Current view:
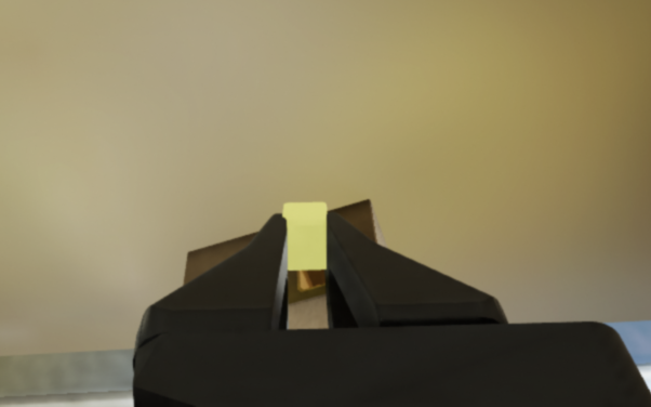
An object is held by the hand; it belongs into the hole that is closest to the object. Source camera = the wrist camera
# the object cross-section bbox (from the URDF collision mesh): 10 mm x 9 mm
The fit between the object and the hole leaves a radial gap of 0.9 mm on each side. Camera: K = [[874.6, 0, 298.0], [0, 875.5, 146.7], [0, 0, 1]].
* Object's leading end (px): (307,260)
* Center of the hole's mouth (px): (323,269)
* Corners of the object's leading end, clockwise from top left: (286,249), (328,248), (328,272), (284,273)
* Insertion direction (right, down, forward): [0.33, 0.81, 0.49]
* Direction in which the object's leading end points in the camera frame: [0.05, 0.87, 0.49]
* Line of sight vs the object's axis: 53.1°
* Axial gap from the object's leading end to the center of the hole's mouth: 7.0 mm
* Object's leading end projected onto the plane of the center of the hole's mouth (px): (316,282)
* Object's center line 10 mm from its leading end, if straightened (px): (293,228)
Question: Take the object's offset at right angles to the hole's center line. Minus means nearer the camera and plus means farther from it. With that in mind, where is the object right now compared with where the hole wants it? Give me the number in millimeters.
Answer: -3.8 mm
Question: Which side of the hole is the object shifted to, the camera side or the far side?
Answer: The camera side, 3.8 mm.
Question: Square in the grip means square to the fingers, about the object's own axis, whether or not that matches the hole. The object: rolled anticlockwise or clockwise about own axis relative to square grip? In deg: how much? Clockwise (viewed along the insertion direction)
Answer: 3.8° clockwise
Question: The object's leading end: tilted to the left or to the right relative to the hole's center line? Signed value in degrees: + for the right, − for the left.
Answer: -16.0
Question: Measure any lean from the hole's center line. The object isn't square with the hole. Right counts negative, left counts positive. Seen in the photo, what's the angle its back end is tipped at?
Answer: -16.0°
